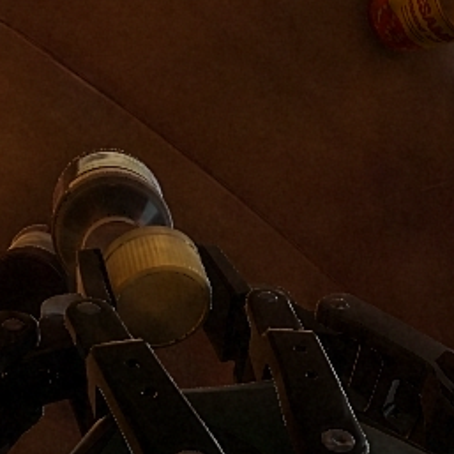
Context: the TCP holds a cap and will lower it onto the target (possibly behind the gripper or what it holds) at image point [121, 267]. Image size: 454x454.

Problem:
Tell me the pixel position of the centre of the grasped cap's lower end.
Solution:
(149, 270)
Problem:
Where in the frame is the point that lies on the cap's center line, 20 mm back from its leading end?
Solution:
(160, 311)
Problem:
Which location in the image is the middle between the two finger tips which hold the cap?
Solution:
(145, 272)
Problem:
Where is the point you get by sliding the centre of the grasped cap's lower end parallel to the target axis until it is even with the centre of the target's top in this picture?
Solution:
(145, 260)
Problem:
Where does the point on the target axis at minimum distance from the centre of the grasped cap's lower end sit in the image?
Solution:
(124, 277)
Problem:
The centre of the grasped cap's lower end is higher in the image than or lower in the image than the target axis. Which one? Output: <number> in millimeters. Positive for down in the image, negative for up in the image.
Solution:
-2.5
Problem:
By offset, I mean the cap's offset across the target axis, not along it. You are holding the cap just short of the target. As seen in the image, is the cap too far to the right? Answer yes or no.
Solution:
Yes
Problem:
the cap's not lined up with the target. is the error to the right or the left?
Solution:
to the right
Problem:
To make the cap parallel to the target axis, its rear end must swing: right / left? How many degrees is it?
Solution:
Left, 4 deg
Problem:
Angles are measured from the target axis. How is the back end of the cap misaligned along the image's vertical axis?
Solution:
Tilted down
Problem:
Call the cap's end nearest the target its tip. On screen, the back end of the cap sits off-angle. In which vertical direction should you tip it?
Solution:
Up
